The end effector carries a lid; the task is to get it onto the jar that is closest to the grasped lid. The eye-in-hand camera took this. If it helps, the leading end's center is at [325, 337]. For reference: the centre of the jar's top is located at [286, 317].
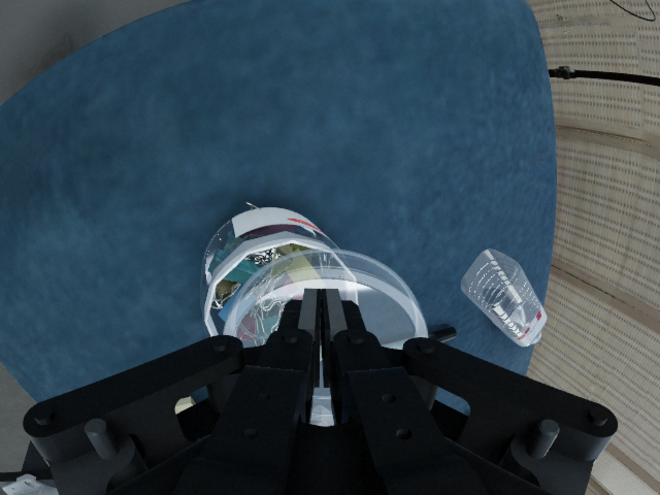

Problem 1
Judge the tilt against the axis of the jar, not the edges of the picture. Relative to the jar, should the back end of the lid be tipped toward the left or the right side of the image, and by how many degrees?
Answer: Toward the right side, 19 degrees
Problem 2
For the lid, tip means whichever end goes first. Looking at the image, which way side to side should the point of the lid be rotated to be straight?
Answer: Left
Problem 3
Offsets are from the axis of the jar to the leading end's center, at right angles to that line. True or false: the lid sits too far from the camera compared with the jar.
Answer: True
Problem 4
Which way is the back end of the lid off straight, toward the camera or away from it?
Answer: Toward the camera, by 7°.
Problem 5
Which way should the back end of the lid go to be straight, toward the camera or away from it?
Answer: Away from the camera, by 7°.
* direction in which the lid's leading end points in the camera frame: [-0.01, -0.36, 0.93]
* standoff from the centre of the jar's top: 23.6 mm
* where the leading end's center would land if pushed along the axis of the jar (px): [311, 313]
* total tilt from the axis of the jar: 20 degrees
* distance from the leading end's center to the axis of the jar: 15.5 mm
